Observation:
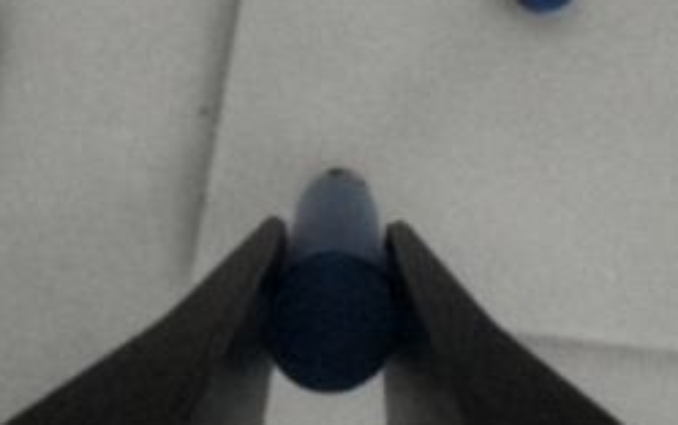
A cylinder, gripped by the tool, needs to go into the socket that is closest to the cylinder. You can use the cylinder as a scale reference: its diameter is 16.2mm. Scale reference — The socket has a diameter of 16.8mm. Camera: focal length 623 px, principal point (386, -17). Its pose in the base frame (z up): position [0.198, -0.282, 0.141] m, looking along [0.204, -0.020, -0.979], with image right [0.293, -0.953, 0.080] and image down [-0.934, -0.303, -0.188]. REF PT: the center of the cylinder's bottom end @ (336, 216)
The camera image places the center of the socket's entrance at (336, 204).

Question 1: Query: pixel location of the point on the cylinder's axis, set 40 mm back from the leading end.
(333, 291)
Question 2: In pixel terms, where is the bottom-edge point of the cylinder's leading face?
(335, 259)
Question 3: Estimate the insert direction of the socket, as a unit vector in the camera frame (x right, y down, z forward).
[-0.08, 0.19, 0.98]
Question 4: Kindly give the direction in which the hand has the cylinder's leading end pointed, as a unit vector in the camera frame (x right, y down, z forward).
[-0.07, 0.12, 0.99]
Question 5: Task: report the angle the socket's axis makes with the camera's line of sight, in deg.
9°
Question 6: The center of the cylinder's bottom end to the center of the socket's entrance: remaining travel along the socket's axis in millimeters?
Unclear from nearly end-on: probably 16 to 33 mm. A look from the side would settle it.
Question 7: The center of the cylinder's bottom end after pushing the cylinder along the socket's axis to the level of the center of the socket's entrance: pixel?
(336, 195)
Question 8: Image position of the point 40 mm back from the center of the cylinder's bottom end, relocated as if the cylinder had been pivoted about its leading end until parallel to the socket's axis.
(336, 269)
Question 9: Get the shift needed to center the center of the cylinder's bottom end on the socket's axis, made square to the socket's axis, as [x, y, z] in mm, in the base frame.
[-2.0, -0.7, 0.0]
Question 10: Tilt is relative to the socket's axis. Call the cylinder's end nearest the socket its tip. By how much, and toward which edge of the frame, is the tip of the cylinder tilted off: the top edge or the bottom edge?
4° toward the top edge
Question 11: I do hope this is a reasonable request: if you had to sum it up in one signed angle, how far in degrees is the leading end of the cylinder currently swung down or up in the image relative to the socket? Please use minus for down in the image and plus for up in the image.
+4°
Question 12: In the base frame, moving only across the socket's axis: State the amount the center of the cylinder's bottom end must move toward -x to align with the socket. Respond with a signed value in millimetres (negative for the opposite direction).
2.0
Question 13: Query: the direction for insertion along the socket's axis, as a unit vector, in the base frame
[0.00, 0.00, -1.00]
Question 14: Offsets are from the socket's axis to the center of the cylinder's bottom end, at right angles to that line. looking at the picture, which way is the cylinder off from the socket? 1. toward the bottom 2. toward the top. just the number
2
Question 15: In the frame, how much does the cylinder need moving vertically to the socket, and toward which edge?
2.1 mm, toward the bottom edge
